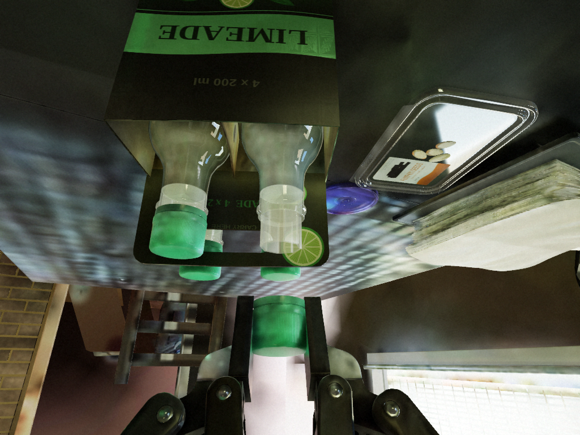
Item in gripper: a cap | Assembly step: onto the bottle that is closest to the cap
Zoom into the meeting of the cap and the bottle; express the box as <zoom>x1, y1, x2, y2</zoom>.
<zoom>210, 200, 370, 360</zoom>
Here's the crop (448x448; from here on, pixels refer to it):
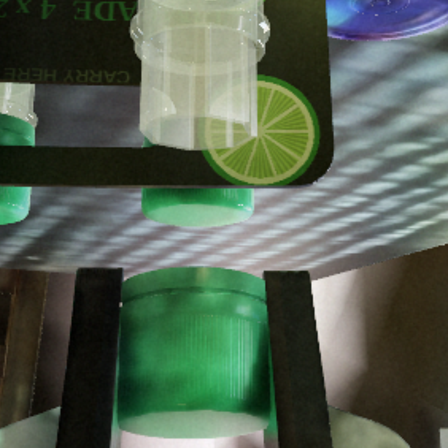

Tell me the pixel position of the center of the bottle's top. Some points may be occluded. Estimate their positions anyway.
x=199, y=133

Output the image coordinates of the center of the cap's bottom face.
x=194, y=291

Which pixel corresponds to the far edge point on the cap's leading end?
x=193, y=314

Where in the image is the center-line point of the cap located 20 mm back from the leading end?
x=193, y=420

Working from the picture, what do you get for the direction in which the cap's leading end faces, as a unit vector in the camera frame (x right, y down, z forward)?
[-0.01, -0.84, 0.54]

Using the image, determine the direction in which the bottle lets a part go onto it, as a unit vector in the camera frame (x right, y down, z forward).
[0.00, -0.92, 0.39]

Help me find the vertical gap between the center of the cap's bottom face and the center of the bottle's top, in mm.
27.9 mm

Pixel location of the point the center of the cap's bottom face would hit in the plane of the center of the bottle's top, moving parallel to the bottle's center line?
x=196, y=129

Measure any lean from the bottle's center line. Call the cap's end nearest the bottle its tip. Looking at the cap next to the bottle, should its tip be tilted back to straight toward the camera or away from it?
Its tip should be tilted back toward the camera.

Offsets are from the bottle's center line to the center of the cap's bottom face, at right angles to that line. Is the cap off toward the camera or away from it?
toward

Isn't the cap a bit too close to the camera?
Yes
